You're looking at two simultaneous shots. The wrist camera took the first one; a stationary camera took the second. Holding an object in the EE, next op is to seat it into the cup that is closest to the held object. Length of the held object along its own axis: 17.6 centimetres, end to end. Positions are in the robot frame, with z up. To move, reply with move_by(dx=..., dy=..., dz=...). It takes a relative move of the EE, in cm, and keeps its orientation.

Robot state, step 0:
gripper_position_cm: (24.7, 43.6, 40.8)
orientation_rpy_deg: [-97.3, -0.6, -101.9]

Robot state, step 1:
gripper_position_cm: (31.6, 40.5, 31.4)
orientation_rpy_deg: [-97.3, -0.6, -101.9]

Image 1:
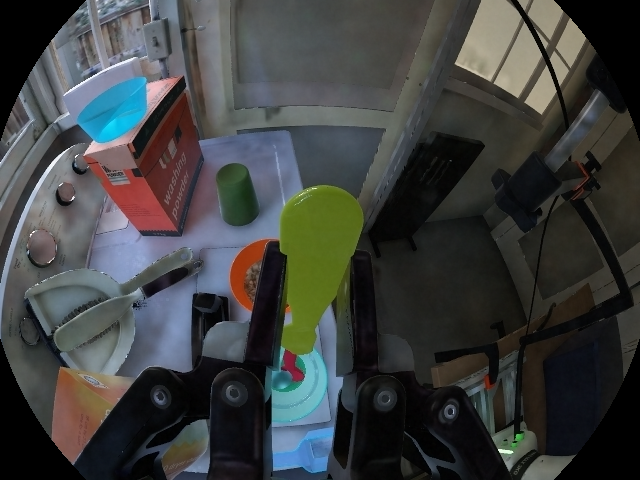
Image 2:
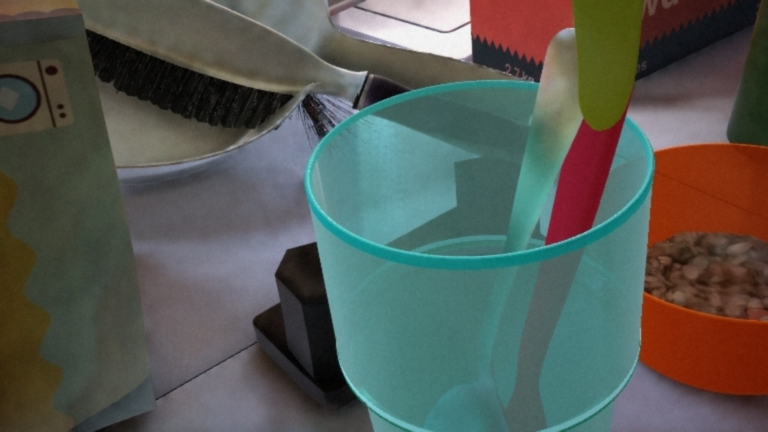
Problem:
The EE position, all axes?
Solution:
(31.6, 40.5, 31.4)
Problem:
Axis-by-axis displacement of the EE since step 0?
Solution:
(6.9, -3.1, -9.4)
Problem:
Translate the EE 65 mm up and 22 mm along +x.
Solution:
move_by(dx=2.2, dy=0.0, dz=6.5)
